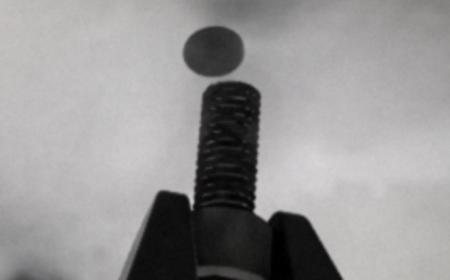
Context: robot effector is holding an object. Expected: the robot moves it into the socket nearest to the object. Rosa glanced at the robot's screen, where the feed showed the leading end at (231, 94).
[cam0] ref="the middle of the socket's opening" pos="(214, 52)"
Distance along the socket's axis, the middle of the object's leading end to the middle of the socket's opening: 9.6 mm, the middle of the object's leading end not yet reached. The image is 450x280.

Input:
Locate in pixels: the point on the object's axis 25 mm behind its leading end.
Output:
(220, 260)

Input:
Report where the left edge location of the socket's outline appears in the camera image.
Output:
(183, 55)

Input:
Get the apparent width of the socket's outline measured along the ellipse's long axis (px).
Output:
61 px

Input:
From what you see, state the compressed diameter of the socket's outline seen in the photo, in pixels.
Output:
49 px

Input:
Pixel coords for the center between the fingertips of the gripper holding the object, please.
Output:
(209, 221)

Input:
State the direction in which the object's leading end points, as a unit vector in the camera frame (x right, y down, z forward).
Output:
[0.09, -0.88, 0.47]

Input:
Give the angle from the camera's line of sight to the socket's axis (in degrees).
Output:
36.2 degrees

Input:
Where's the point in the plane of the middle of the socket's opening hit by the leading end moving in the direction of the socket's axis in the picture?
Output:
(227, 53)

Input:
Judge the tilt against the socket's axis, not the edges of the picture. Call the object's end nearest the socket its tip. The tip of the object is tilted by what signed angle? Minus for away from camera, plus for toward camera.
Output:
+18.6°

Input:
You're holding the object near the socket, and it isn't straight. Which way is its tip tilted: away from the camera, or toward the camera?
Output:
toward

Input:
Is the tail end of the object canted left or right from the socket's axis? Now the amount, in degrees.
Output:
Left, 8.5 degrees
